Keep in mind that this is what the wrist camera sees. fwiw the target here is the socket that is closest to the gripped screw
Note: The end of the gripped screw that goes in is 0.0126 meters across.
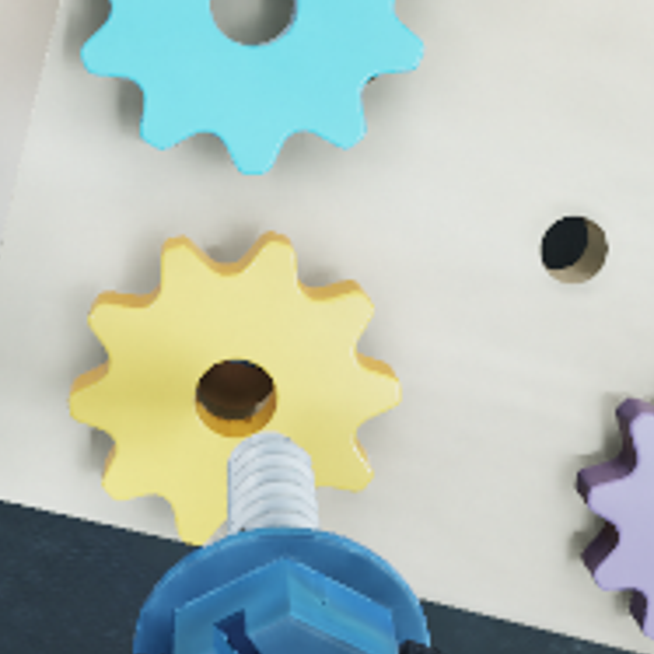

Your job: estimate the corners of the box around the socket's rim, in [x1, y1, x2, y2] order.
[194, 358, 277, 438]
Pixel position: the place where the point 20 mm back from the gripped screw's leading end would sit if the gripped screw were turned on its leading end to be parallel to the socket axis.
(273, 517)
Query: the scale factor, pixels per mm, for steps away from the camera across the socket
5.9
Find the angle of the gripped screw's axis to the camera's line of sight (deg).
27.8
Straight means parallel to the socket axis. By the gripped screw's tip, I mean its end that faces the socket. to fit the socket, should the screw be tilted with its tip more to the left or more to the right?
left
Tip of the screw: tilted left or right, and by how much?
Right by 2.6°
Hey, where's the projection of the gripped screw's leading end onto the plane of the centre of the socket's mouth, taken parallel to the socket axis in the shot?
(256, 414)
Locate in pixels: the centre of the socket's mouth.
(235, 398)
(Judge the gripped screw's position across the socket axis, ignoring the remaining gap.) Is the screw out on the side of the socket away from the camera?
Yes
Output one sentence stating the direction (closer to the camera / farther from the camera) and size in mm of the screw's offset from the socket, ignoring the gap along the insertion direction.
The screw is 3.1 mm farther from the camera.
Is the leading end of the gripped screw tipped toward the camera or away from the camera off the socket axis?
toward
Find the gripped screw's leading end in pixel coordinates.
(264, 464)
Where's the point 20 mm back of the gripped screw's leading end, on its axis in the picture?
(269, 535)
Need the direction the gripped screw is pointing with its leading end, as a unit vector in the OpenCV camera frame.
[-0.02, -0.59, 0.81]
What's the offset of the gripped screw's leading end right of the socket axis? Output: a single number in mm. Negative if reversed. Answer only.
2.9
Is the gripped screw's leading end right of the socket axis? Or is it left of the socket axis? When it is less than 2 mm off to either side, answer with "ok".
right
